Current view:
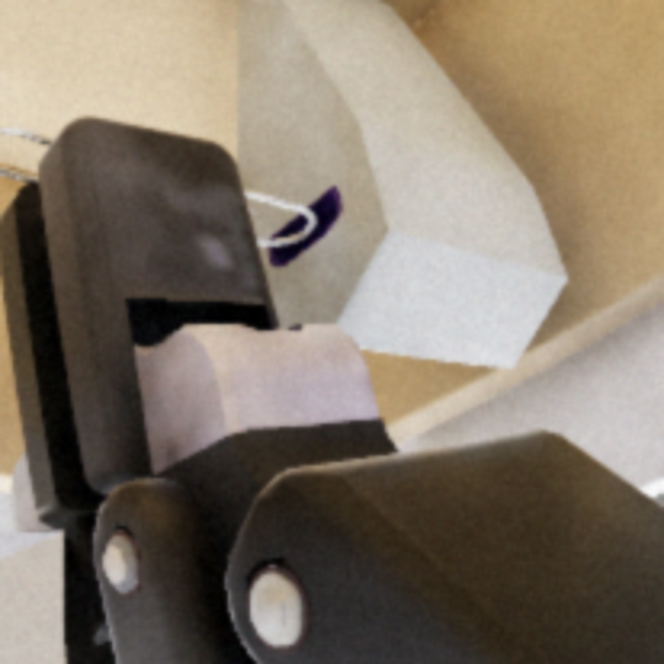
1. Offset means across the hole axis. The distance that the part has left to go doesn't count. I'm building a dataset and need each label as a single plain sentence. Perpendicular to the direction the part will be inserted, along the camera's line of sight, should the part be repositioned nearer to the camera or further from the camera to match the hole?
It should be repositioned further from the camera.

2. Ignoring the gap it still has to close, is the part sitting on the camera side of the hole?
Yes

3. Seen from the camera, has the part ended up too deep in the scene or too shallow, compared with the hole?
Too shallow
